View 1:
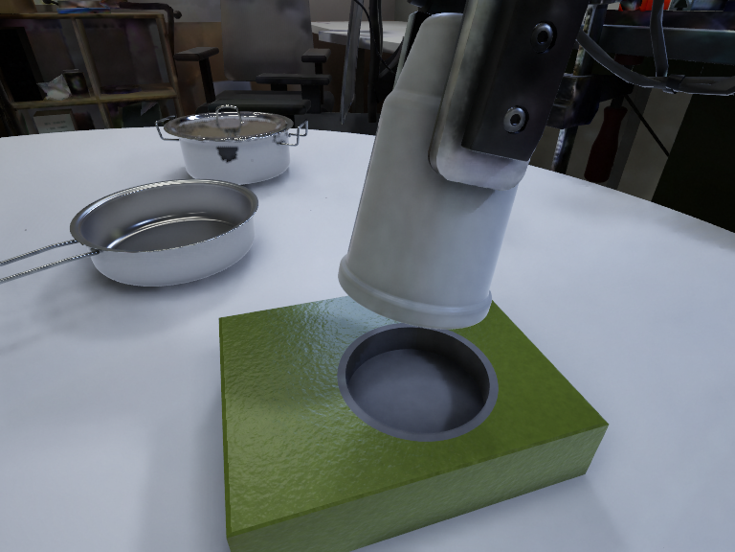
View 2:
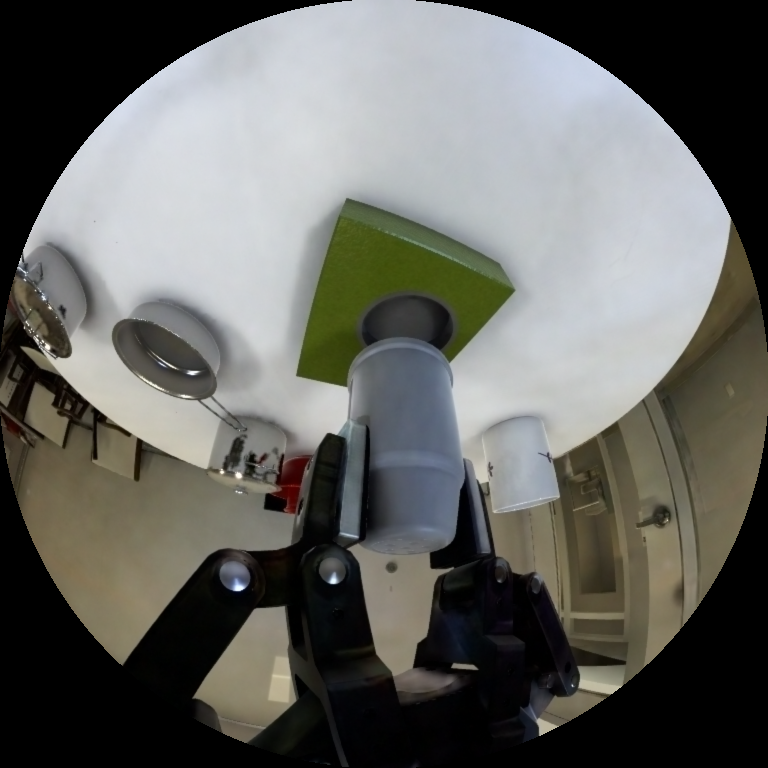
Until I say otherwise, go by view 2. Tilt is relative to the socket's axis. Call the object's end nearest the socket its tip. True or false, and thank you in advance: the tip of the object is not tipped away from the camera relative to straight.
False
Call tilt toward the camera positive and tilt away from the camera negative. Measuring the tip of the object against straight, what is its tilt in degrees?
-14°
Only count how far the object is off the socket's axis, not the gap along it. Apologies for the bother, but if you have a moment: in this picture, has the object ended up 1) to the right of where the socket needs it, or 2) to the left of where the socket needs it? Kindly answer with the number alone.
2
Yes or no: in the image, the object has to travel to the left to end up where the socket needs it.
No
